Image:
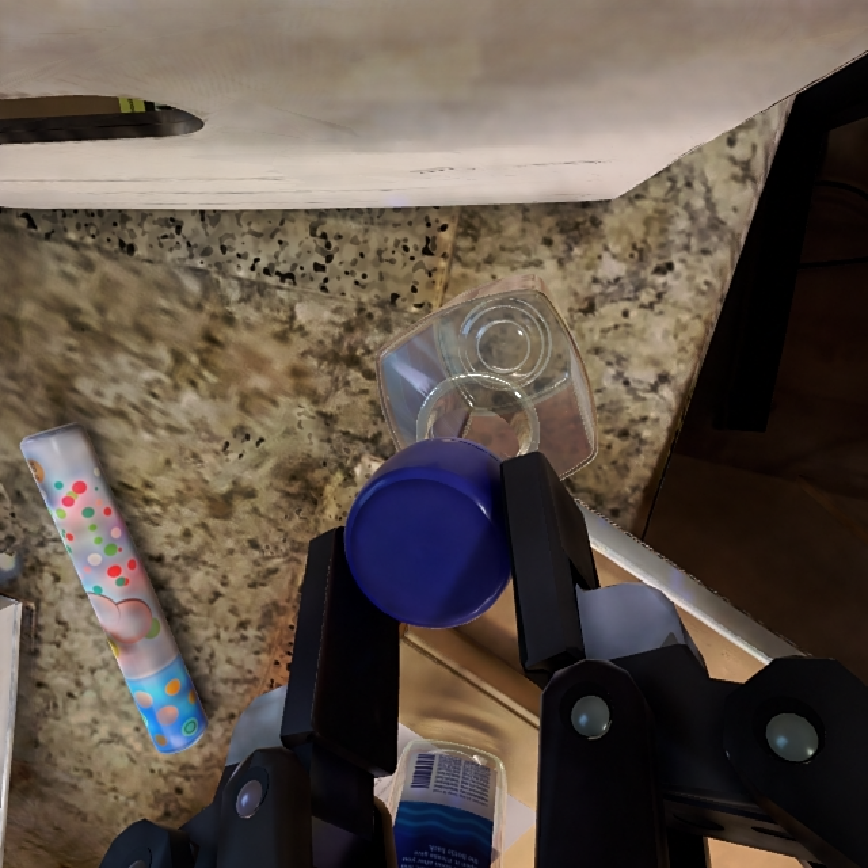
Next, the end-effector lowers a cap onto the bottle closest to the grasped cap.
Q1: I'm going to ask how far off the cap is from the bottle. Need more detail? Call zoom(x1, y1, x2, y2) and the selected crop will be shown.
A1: zoom(330, 360, 580, 610)
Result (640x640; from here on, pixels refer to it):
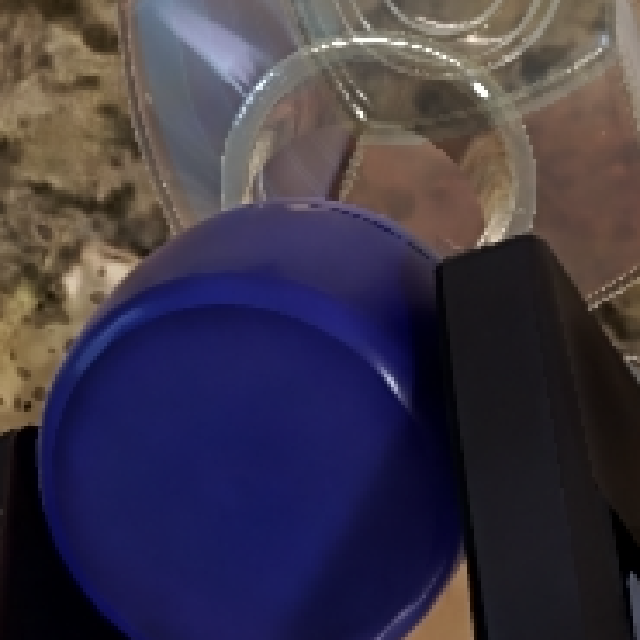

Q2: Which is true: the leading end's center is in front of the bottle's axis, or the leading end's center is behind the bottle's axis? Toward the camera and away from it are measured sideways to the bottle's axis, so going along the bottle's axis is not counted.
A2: behind

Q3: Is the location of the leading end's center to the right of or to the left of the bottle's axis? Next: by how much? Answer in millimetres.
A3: left, 1 mm

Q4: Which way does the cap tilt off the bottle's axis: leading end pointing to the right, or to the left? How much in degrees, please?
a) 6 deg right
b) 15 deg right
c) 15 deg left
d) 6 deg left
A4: a

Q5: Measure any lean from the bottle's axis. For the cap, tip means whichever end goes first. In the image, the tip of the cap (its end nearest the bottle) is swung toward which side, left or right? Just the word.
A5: right

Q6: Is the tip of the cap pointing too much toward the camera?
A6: No
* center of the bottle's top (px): (359, 244)
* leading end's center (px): (309, 381)
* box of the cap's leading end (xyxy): [126, 193, 503, 560]
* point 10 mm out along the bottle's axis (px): (348, 281)
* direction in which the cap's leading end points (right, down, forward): [0.24, -0.22, 0.95]
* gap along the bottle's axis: 23 mm
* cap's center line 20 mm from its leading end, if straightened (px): (271, 503)
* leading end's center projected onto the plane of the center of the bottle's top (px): (341, 280)
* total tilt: 6 deg
